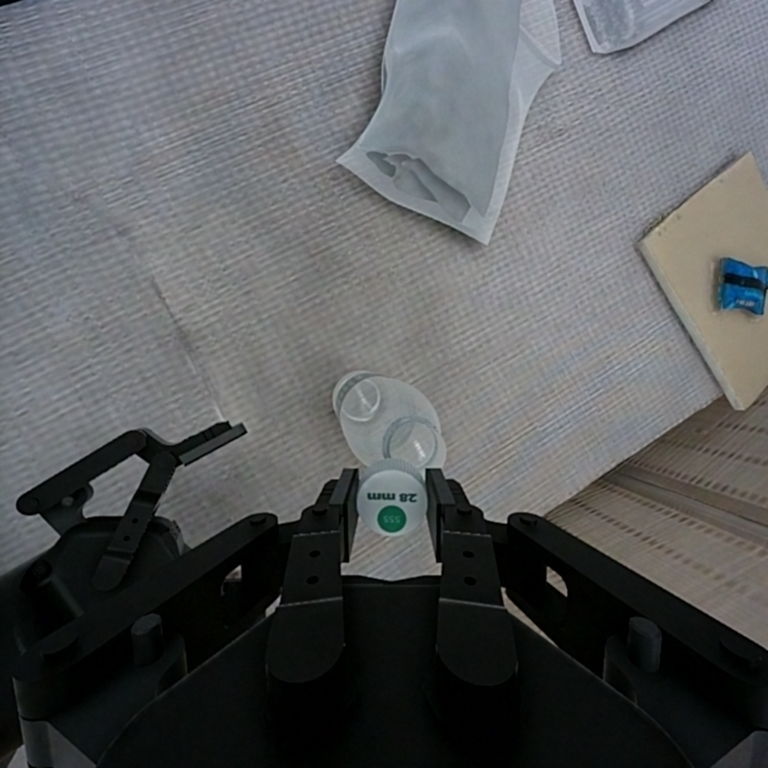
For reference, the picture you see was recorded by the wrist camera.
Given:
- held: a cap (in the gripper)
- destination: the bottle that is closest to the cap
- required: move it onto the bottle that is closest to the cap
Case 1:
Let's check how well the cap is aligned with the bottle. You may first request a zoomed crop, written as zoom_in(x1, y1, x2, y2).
zoom_in(260, 380, 480, 600)
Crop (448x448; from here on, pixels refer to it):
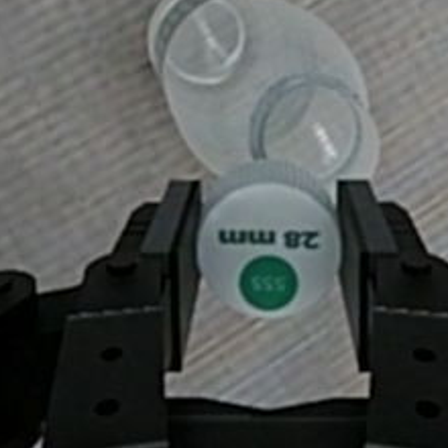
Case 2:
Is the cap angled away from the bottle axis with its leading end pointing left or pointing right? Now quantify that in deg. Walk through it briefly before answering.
Leading end at [268, 224]
10 mm back along its center line: [268, 244]
If it were straight, that would be at [279, 240]
The difference has a component of 10.4 px left
At about 4.62 px/mm, that's 10.4 / 4.62 = 2.3 mm
Its rear end leans asin(2.3 / 10) = 13° that way, so its leading end points right
Answer: right, 13 deg
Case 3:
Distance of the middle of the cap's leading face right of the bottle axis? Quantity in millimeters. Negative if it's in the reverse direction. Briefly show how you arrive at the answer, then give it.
Leading end at [268, 224], bottle at [328, 150]
Gap along the axis ≈ 5.7 mm
Pushed straight on, it lands at [263, 215]
Its miss has a component of 65.1 px left
Scale that way ≈ 4.11 px/mm
Offset = 65.1 / 4.11 = 15.8 mm
Answer: -15.8
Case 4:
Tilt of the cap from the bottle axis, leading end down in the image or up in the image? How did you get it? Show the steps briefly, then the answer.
Leading end at [268, 224]
10 mm back along its center line: [268, 244]
If it were straight, that would be at [279, 240]
The difference has a component of 2.8 px down in the image
At about 4.64 px/mm, that's 2.8 / 4.64 = 0.6 mm
Its rear end leans asin(0.6 / 10) = 3° that way, so its leading end points up in the image
Answer: up
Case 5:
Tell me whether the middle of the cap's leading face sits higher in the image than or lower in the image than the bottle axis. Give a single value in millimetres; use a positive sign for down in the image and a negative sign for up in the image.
+14.6
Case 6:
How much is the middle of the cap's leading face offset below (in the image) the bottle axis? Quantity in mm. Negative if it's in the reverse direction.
+14.6
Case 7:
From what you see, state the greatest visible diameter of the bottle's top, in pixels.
110 px
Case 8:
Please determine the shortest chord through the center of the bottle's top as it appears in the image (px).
102 px
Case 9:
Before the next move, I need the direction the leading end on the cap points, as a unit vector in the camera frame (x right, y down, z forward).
[0.02, -0.11, 0.99]
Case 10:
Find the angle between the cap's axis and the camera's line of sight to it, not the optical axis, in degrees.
24 deg
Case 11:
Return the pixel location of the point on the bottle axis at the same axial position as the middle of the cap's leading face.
[336, 156]
